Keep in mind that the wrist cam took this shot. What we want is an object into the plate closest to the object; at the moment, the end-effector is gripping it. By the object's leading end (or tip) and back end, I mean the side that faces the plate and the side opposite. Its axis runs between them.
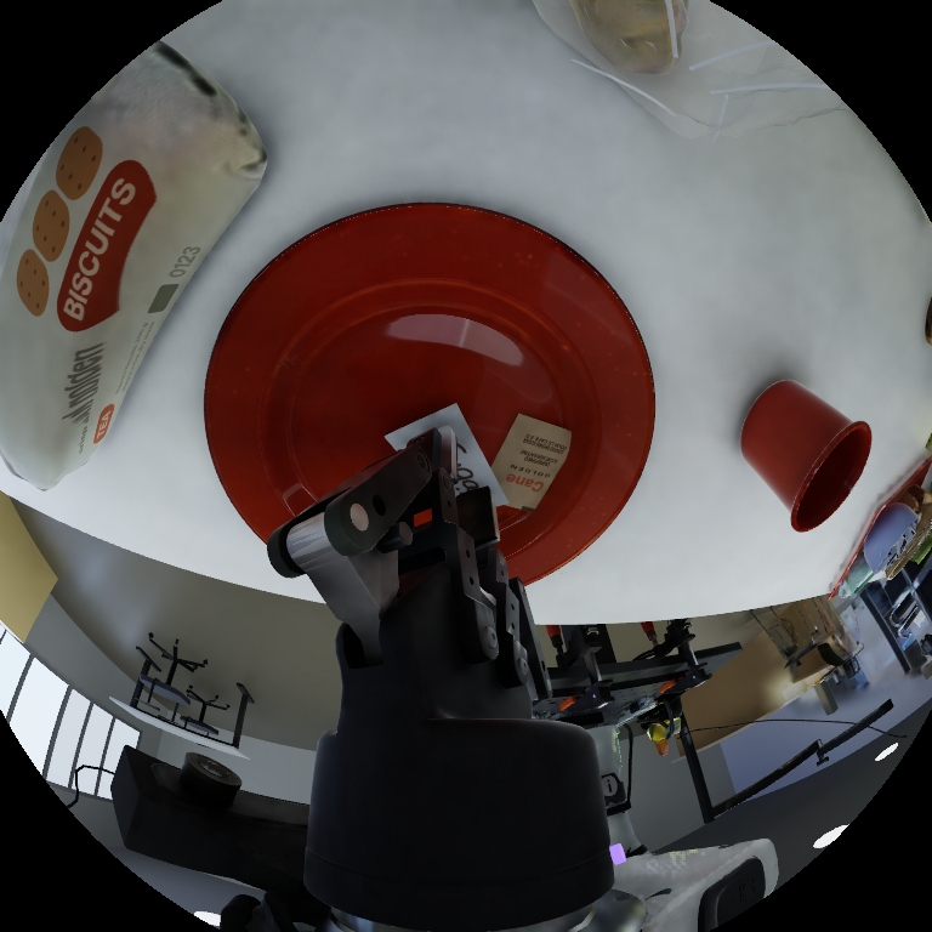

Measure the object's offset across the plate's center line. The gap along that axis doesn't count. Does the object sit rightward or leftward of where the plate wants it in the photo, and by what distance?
Rightward, 12.3 mm

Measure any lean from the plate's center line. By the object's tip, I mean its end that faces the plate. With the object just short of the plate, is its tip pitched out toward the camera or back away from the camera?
Out toward the camera

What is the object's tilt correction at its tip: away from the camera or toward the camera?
The tip needs 5° away from the camera.

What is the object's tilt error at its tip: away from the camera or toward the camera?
The tip is off by 5° toward the camera.

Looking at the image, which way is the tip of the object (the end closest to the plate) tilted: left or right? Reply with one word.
right

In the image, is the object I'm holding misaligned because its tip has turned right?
Yes

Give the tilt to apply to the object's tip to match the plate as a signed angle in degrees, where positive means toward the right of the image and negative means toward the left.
-13°
